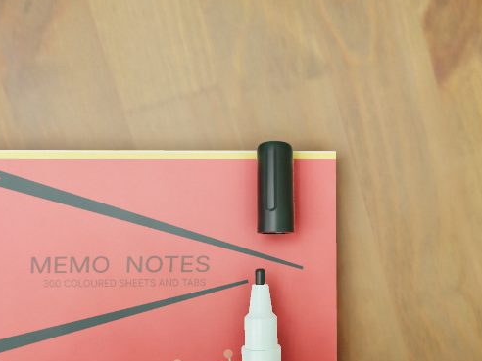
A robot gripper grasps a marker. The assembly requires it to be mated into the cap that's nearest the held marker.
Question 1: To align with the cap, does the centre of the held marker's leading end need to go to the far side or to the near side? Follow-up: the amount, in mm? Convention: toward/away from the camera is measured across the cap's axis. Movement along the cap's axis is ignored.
Can't tell exactly from this view: somewhere between 5.0 mm to the near side and 23.0 mm to the far side. A closer look or another angle would help.

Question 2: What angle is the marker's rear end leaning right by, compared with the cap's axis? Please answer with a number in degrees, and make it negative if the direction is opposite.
0.2
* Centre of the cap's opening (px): (275, 233)
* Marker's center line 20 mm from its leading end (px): (260, 322)
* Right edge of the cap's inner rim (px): (291, 233)
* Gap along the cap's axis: 13.6 mm
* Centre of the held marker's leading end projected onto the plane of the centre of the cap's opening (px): (259, 232)
